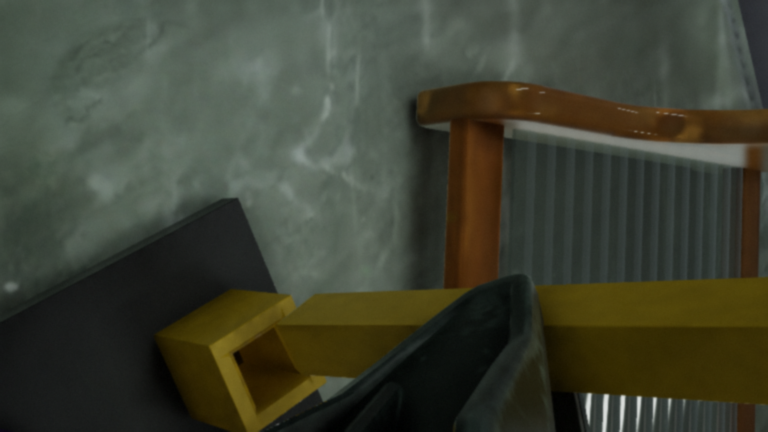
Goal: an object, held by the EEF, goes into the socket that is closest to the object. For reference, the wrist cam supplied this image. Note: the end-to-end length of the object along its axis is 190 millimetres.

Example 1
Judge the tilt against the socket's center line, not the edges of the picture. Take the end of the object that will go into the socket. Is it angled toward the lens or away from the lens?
Toward the lens

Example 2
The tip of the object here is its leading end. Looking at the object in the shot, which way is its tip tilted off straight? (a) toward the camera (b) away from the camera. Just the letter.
a

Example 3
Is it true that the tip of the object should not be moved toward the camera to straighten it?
Yes

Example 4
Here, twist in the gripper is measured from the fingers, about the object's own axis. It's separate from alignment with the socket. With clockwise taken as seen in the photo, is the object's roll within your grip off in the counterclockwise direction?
No

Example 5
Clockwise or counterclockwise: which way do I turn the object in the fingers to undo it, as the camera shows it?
counterclockwise

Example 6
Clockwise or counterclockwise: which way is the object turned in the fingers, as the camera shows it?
clockwise

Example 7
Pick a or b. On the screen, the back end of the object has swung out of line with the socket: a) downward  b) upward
b

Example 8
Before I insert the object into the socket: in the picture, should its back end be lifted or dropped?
Dropped

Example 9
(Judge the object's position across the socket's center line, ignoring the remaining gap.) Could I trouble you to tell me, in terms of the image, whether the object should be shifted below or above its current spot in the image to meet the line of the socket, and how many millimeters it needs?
Below, 8.7 mm

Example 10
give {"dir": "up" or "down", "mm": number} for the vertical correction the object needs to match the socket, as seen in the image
{"dir": "down", "mm": 8.7}

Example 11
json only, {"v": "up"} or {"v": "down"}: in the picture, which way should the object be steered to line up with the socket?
{"v": "down"}

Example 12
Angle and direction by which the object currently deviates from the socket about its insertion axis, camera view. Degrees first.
4° counterclockwise

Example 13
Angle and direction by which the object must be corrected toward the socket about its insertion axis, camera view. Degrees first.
4° clockwise
